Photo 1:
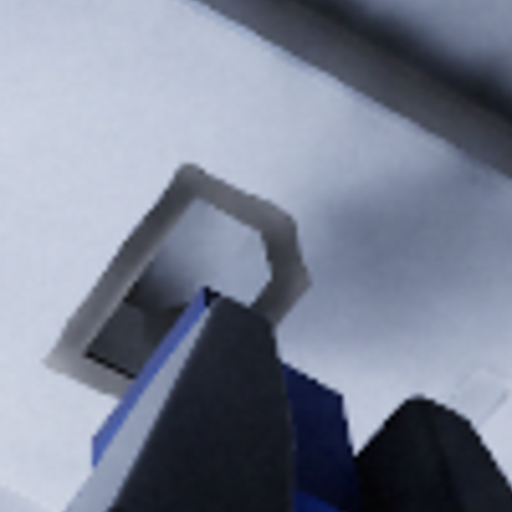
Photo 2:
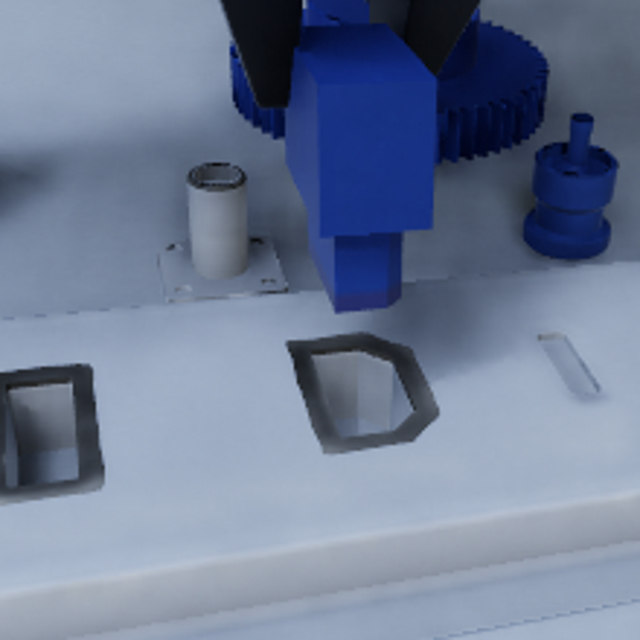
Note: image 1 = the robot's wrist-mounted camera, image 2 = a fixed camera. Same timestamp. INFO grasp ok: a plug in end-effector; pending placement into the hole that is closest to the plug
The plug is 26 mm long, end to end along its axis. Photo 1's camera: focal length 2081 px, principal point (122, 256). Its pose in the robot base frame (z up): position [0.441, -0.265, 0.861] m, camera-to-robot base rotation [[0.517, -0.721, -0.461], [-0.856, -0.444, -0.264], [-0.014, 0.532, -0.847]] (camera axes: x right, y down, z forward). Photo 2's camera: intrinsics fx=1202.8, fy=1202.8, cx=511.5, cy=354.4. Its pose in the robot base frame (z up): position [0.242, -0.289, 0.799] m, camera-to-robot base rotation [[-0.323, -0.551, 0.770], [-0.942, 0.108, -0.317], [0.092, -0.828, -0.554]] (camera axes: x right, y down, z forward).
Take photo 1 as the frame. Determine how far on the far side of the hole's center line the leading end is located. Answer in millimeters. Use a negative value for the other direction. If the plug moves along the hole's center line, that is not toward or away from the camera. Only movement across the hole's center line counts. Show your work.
Photo 1: leading end at (189, 386), hole at (187, 304)
Photo 2: leading end at (355, 276), hole at (364, 387)
Let g be the gap along the axis, d the offset away from photo 1's camera, and s the offset to the right in photo 1
s ≈ 0.0 mm
In photo 1 it looks 6.5 mm out along the axis: 0.55 g + 0.83 d = 6.5
In photo 2 it looks 12.8 mm out along the axis: 0.81 g - 0.4 d + 0.43 s = 12.8
Solving: g = 14.8 mm, d = -2.0 mm
Answer: -2.0

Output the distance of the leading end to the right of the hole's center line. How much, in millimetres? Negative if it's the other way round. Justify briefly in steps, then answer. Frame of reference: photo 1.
Leading end at (189, 386), hole at (187, 304)
Gap along the axis ≈ 14.8 mm
Pushed straight in, it lands at (186, 284)
Its miss has a component of 0.1 px to the left
Scale that way ≈ 11.83 px/mm
Offset = 0.1 / 11.83 = 0.0 mm
Answer: 0.0

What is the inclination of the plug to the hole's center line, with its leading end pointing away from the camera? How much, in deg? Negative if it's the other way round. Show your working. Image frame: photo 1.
Leading end at (189, 386)
10 mm back along its center line: (194, 458)
If it were straight, that would be at (190, 465)
The difference has a component of 6.2 px nearer to the camera
At about 10.71 px/mm, that's 6.2 / 10.71 = 0.6 mm
Its tail end leans asin(0.6 / 10) = 3° that way, so its leading end points further from the camera
Answer: 3

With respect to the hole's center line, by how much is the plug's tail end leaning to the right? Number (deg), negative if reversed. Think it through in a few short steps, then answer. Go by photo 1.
Leading end at (189, 386)
10 mm back along its center line: (194, 458)
If it were straight, that would be at (190, 465)
The difference has a component of 4.2 px to the right
At about 13.48 px/mm, that's 4.2 / 13.48 = 0.3 mm
Its tail end leans asin(0.3 / 10) = 2° that way, so its leading end points to the left
Answer: 2

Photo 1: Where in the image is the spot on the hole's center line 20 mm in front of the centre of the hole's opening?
(190, 447)

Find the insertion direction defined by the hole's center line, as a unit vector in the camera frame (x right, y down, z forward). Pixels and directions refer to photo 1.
[0.01, -0.53, 0.85]

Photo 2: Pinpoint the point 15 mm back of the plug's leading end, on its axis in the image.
(354, 154)

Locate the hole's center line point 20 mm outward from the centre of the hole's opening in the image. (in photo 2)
(368, 243)

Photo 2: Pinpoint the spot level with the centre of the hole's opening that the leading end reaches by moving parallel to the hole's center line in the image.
(352, 380)
